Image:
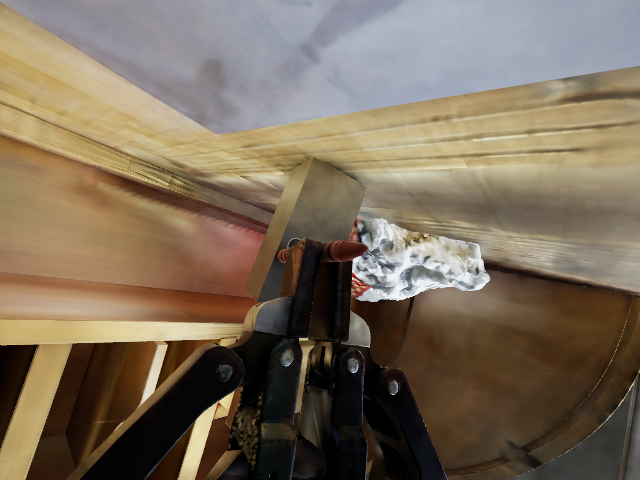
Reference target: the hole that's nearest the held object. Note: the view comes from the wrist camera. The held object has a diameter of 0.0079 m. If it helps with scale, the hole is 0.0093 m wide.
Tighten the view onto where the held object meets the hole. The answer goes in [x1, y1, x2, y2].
[230, 210, 330, 310]
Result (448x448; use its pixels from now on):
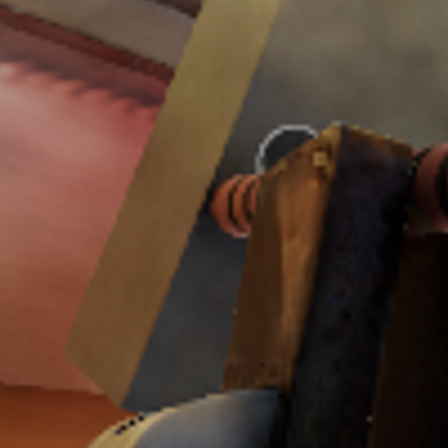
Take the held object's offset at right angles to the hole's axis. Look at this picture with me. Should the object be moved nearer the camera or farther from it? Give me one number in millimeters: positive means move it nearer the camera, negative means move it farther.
-7.1 mm
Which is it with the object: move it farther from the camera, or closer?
Move it farther from the camera, 7.1 mm.
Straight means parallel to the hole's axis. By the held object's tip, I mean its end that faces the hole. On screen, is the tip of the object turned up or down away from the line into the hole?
down
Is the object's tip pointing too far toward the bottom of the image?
Yes
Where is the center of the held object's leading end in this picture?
(238, 207)
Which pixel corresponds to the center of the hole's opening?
(294, 163)
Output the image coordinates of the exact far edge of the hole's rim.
(325, 168)
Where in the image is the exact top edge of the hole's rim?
(299, 129)
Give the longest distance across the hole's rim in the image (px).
69 px
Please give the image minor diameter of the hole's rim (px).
64 px
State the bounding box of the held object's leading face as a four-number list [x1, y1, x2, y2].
[210, 178, 265, 235]
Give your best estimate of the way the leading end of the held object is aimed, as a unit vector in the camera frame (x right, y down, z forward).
[-0.42, 0.08, 0.90]
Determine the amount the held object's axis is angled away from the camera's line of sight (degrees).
18°
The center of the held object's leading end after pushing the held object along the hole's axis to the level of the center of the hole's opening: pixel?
(235, 206)
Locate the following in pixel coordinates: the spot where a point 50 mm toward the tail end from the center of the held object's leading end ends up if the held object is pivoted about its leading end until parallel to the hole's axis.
(392, 242)
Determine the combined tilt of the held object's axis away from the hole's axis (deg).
5°
